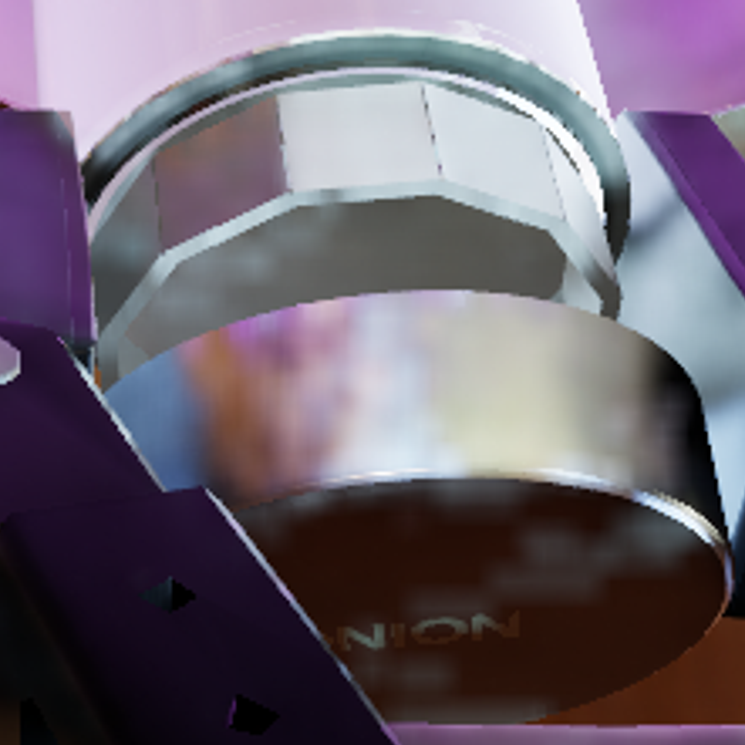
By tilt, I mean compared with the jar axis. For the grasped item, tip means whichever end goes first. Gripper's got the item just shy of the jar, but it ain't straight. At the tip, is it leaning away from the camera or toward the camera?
Toward
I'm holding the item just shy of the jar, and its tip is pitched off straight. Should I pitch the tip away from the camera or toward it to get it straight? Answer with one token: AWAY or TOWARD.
AWAY
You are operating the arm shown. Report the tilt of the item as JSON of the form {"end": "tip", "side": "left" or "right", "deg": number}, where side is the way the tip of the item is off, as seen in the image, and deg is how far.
{"end": "tip", "side": "right", "deg": 2.6}
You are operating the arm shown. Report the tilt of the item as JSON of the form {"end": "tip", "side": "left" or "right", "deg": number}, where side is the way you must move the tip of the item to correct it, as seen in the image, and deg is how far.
{"end": "tip", "side": "left", "deg": 2.6}
